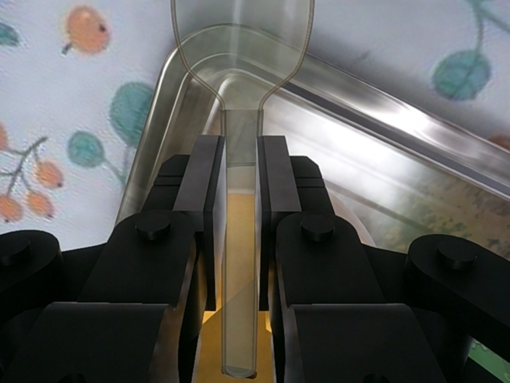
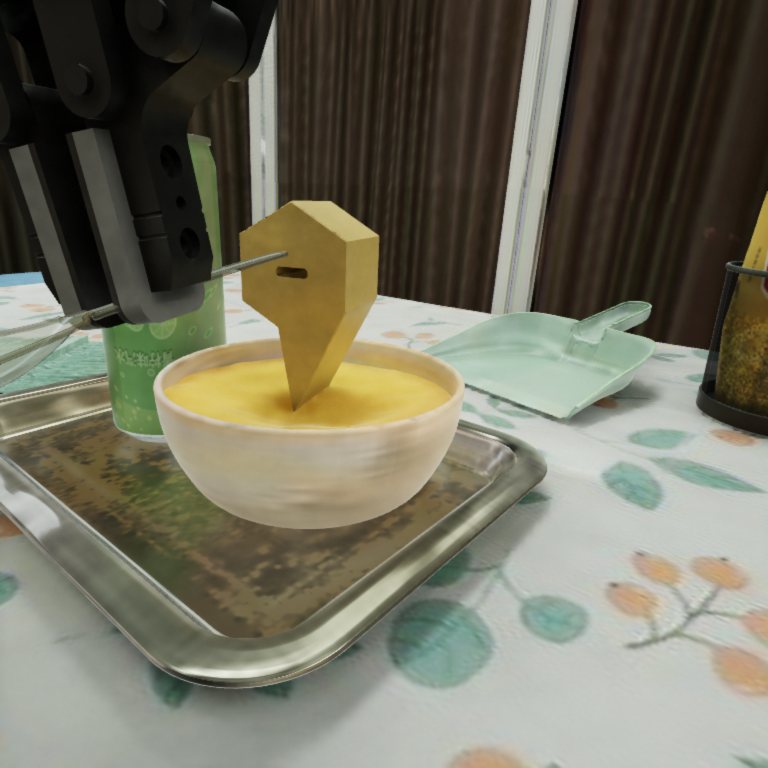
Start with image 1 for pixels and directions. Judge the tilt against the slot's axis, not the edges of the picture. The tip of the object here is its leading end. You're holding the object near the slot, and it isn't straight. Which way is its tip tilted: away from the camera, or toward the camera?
toward

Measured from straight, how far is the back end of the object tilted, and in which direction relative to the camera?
4°, away from the camera

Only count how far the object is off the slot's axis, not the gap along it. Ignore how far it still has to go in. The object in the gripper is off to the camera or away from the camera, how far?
To the camera, 6.9 mm.

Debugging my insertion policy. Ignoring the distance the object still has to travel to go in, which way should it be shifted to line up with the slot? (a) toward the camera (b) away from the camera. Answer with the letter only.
b

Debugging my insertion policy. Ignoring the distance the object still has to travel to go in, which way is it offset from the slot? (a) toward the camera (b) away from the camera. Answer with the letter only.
a

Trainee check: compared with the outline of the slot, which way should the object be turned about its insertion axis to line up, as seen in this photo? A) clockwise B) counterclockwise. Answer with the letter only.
A

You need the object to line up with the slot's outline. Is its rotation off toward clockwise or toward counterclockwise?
It's off toward counterclockwise.

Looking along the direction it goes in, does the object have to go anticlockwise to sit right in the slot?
No
